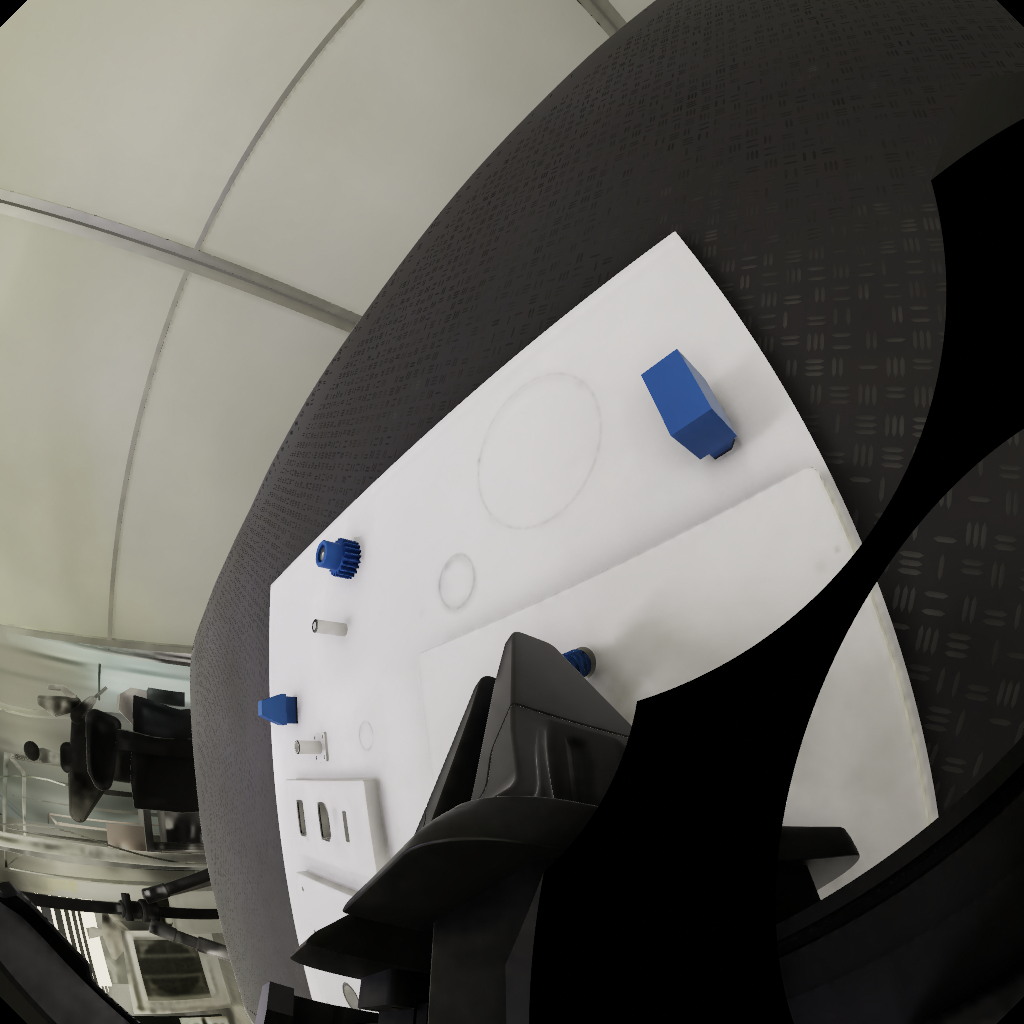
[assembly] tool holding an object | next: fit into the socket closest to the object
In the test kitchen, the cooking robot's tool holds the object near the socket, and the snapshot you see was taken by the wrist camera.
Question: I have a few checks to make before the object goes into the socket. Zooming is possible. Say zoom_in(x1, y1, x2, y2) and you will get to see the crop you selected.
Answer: zoom_in(530, 610, 630, 710)
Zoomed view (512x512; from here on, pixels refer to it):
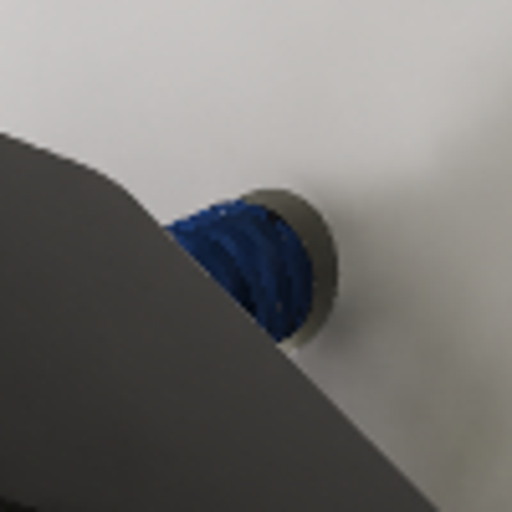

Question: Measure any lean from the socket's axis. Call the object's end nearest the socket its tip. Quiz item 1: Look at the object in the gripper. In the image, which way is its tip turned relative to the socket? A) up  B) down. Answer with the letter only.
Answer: A

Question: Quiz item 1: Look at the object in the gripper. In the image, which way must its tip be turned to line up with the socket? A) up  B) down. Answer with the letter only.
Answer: B

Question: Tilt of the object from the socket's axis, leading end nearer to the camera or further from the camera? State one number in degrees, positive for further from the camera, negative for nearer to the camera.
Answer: 7

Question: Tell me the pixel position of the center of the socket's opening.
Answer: (266, 273)

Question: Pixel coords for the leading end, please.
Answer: (246, 273)

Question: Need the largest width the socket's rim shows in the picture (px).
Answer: 167

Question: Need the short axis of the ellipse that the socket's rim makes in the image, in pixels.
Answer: 135

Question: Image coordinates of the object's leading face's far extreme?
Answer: (180, 275)

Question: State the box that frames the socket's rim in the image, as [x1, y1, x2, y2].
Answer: [199, 190, 335, 356]

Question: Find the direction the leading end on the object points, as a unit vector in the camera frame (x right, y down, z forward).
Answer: [0.60, 0.02, 0.80]

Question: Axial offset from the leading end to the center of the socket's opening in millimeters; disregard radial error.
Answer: 1.7 mm

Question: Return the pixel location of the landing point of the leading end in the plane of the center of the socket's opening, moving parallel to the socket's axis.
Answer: (265, 273)
